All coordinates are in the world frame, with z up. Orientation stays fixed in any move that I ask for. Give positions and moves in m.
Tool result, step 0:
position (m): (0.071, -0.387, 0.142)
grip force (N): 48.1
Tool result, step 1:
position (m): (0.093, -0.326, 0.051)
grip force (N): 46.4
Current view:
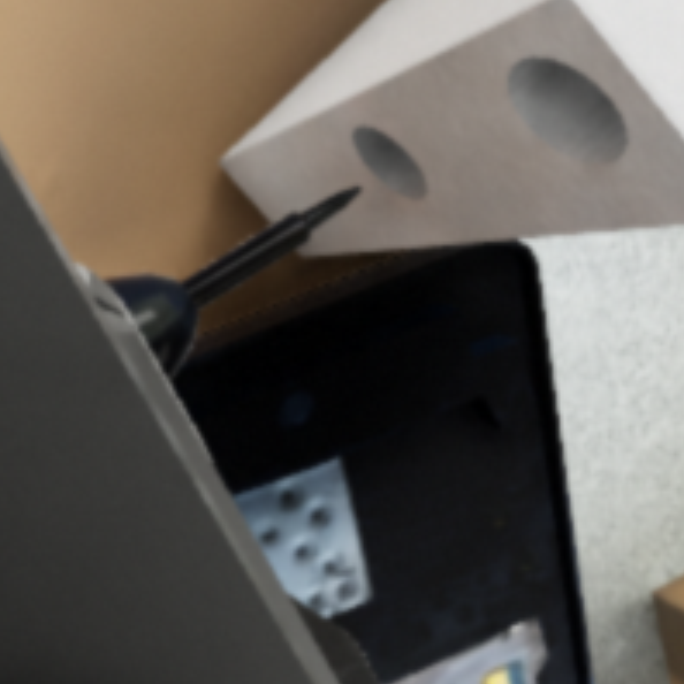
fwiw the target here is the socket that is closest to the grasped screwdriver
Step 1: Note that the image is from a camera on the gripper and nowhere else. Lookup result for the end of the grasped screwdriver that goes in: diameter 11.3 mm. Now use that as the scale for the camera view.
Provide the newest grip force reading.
46.4 N
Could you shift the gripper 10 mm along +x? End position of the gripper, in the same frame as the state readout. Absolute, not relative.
(0.103, -0.326, 0.051)
